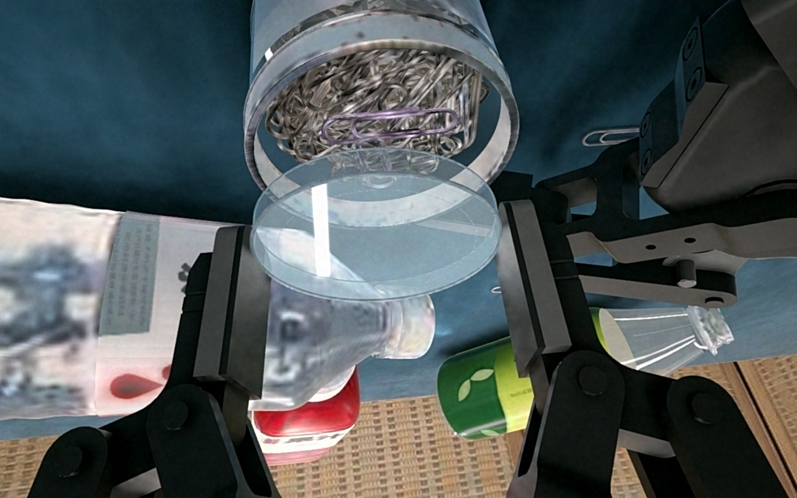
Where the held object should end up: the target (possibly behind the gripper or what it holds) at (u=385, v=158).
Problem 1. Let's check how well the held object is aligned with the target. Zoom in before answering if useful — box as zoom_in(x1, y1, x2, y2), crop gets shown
zoom_in(110, 0, 600, 490)
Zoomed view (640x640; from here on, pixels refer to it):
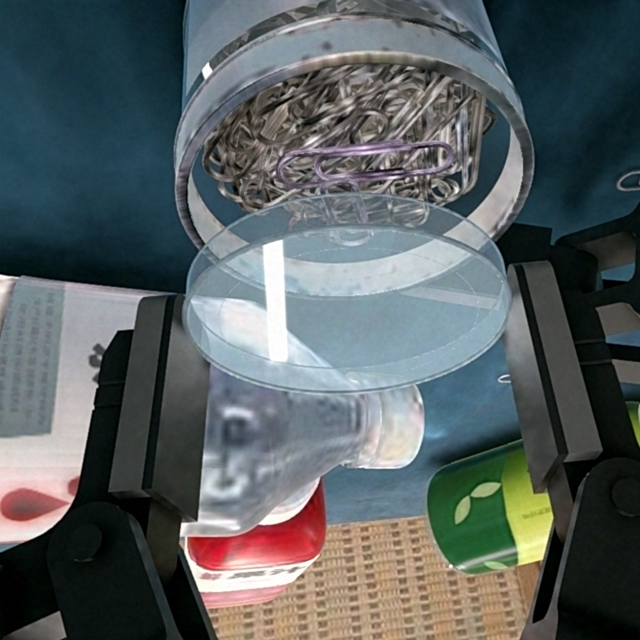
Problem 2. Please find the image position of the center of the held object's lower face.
(348, 299)
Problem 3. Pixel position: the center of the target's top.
(359, 207)
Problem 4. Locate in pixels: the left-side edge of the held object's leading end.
(194, 312)
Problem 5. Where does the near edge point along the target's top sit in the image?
(342, 51)
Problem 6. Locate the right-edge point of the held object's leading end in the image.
(504, 285)
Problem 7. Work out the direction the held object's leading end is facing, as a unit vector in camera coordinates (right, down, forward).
[-0.07, -0.87, 0.50]
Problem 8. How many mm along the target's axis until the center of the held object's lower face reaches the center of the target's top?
2.0 mm
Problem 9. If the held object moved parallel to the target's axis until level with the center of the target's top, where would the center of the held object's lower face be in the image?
(347, 290)
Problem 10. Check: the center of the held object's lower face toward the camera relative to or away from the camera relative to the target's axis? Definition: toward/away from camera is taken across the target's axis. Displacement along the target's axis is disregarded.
away
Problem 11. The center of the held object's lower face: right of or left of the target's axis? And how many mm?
4.1 mm left
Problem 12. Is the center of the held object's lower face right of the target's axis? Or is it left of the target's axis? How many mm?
4.1 mm left
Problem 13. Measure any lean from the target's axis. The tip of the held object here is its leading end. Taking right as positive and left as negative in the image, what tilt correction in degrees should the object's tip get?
-3°
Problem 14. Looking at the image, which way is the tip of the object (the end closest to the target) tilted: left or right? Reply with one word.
right
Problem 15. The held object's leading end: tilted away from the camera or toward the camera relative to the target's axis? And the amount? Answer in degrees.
1 degree away
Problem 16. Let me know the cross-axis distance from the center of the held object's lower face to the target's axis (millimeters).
24.7
